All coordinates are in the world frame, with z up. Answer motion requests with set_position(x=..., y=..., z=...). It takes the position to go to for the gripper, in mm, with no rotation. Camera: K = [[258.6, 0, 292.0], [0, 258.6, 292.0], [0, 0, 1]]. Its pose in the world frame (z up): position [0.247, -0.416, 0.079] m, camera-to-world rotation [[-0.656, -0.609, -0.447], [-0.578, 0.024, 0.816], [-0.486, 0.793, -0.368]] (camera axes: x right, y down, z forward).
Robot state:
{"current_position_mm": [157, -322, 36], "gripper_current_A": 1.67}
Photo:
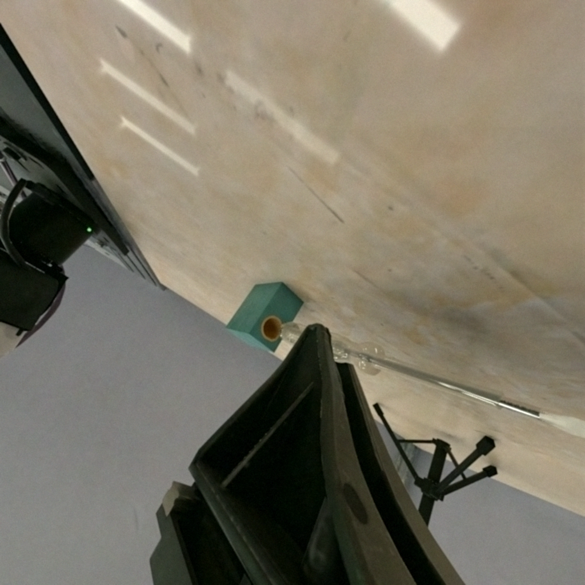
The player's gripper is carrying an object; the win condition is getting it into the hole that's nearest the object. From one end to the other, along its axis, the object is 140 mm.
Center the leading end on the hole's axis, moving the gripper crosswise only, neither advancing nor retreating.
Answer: set_position(x=151, y=-322, z=33)

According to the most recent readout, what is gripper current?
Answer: 1.67 A
